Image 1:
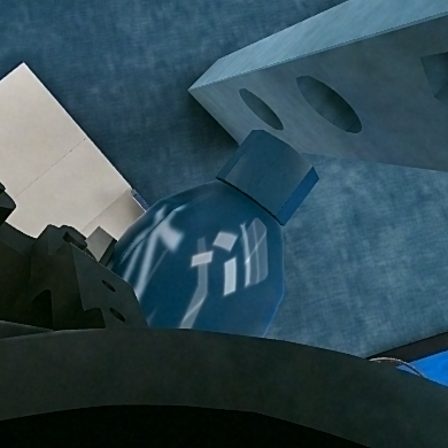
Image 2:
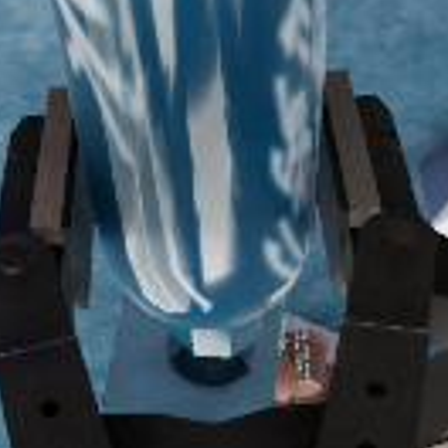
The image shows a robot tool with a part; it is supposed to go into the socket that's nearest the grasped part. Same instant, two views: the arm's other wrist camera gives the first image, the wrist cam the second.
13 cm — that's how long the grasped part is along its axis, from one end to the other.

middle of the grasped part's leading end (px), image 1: (285, 153)
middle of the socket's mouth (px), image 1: (327, 104)
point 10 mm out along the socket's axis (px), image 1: (303, 130)
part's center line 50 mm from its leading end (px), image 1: (168, 311)
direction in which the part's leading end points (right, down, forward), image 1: [0.61, -0.77, 0.17]
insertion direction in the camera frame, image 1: [0.69, -0.70, 0.16]
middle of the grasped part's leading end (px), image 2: (217, 318)
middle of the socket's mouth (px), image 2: (211, 346)
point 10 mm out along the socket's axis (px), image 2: (214, 325)
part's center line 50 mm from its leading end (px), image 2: (207, 182)
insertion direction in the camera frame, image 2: [-0.05, 0.78, 0.62]
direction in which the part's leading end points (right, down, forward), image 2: [0.06, 0.77, 0.63]
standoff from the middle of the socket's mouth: 19.0 mm
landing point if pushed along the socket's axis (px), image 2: (211, 358)
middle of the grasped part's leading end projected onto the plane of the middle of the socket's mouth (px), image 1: (332, 103)
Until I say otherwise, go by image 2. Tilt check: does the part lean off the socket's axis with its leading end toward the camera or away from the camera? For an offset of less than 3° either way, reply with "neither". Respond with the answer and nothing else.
neither
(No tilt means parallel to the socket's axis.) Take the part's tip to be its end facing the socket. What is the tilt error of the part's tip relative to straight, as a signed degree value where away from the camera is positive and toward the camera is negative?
+1.9°
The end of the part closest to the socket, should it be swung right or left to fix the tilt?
It should be swung left.
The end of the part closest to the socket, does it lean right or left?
It leans right.
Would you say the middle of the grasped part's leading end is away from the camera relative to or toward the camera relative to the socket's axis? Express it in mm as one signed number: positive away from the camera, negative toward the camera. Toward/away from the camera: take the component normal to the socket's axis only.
-3.4
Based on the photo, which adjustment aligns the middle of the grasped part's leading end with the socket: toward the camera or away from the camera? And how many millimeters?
away, 3.4 mm
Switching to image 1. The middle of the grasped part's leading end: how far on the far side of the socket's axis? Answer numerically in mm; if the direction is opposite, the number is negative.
-3.4
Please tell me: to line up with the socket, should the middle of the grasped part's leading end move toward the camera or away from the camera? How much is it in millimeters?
away, 3.4 mm
